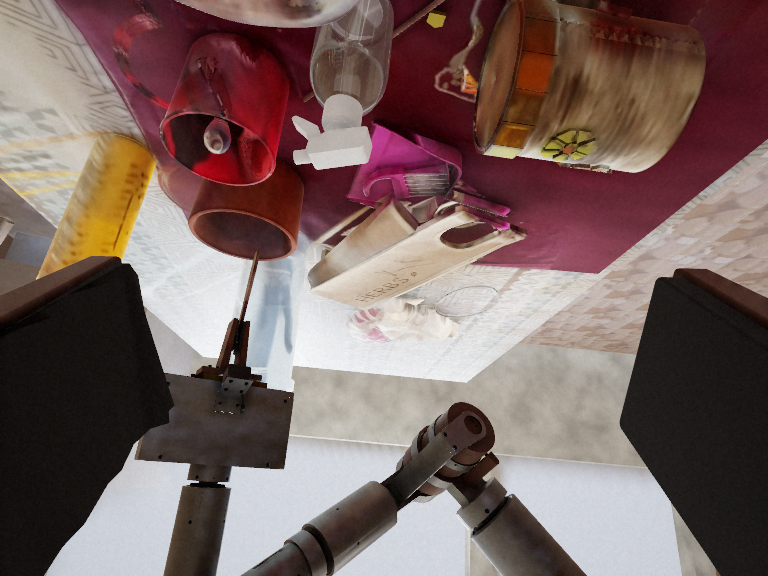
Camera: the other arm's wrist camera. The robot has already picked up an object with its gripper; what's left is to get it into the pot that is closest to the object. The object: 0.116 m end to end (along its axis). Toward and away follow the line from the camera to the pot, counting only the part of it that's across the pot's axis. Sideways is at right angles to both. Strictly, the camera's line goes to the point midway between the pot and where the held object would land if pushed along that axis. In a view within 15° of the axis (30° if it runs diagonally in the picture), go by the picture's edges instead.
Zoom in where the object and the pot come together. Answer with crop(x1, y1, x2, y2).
crop(160, 140, 380, 360)
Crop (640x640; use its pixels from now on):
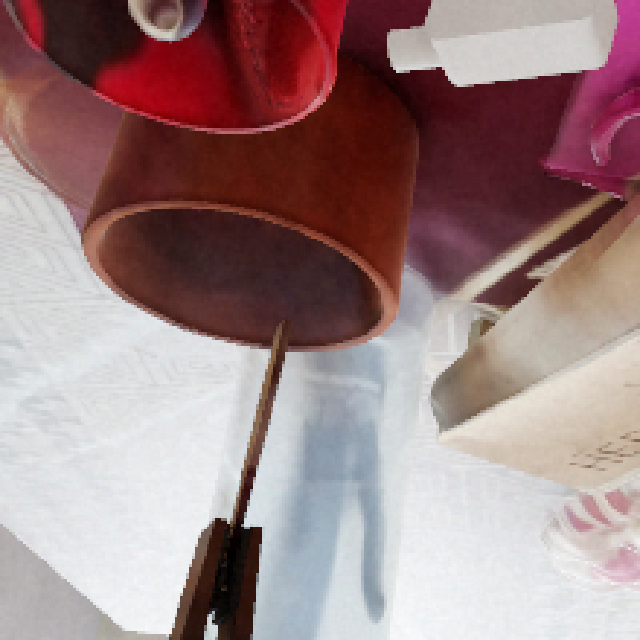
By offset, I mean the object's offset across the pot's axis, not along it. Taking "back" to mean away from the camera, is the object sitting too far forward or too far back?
too far back
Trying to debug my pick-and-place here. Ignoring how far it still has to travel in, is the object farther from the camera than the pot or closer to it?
Farther
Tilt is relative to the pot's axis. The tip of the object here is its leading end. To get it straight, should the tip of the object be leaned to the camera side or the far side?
Lean it 3° to the far side.
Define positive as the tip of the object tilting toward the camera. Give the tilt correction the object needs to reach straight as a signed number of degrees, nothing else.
-3
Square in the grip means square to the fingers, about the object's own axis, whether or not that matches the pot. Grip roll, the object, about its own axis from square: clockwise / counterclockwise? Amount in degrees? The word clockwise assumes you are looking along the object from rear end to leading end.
Can't tell exactly from this view: somewhere between 34° clockwise and 7° counterclockwise. A closer look or another angle would help.
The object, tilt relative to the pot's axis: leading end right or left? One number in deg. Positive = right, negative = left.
1
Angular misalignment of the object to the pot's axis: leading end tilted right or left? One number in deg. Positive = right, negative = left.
1
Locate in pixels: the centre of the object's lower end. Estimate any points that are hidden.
(284, 324)
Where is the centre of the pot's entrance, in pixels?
(243, 284)
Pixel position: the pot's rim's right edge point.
(381, 316)
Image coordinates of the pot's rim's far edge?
(233, 339)
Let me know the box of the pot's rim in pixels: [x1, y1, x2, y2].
[97, 207, 383, 347]
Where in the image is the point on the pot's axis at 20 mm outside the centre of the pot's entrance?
(233, 326)
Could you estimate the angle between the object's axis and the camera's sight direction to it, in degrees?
68
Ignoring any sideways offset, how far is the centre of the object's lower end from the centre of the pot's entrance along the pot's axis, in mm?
5.6 mm
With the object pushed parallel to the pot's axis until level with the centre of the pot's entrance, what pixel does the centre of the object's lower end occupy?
(287, 313)
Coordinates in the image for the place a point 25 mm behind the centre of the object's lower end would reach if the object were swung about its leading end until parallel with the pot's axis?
(273, 377)
